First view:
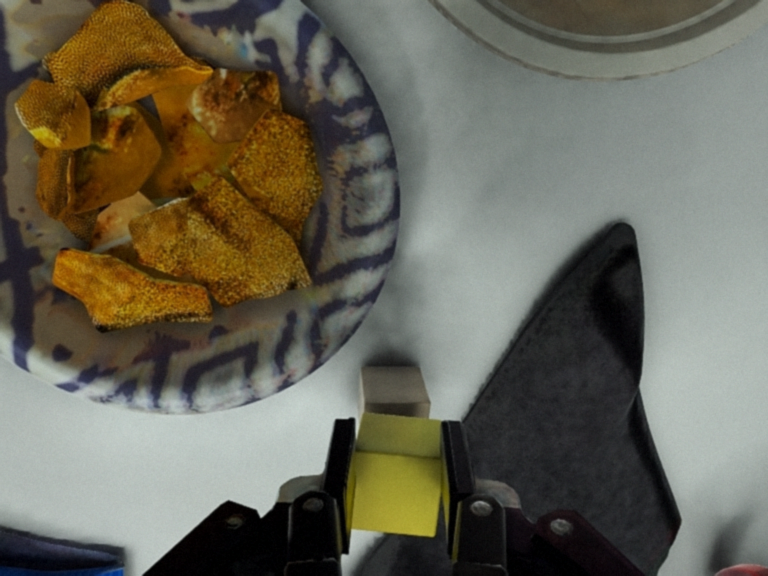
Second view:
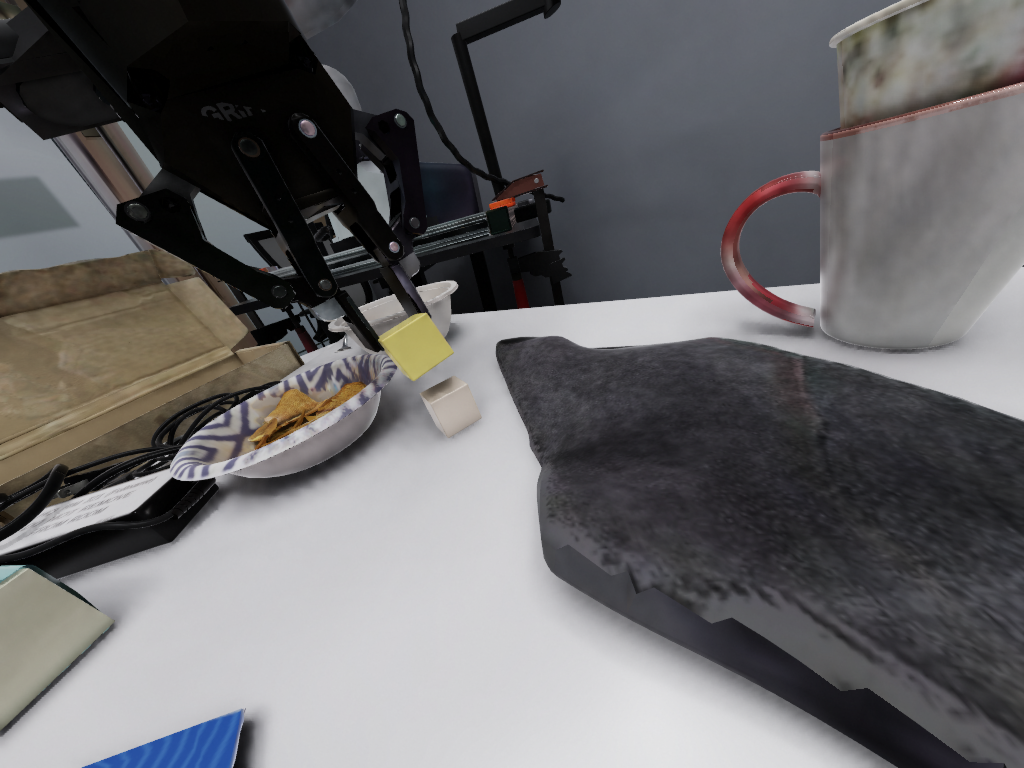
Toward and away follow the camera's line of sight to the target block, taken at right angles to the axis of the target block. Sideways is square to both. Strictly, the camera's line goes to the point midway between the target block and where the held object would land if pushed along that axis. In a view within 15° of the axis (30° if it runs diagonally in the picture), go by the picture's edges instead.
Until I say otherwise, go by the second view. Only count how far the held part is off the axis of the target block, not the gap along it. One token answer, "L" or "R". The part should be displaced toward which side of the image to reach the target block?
R

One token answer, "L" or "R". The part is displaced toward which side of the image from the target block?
L

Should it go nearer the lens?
Yes

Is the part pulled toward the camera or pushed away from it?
pushed

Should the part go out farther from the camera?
No

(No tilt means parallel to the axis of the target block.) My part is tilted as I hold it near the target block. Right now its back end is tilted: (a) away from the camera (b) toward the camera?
a

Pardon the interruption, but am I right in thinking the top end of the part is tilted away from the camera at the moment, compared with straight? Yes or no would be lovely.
Yes

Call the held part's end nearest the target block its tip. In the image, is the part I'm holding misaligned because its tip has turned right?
Yes

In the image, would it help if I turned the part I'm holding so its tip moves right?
No
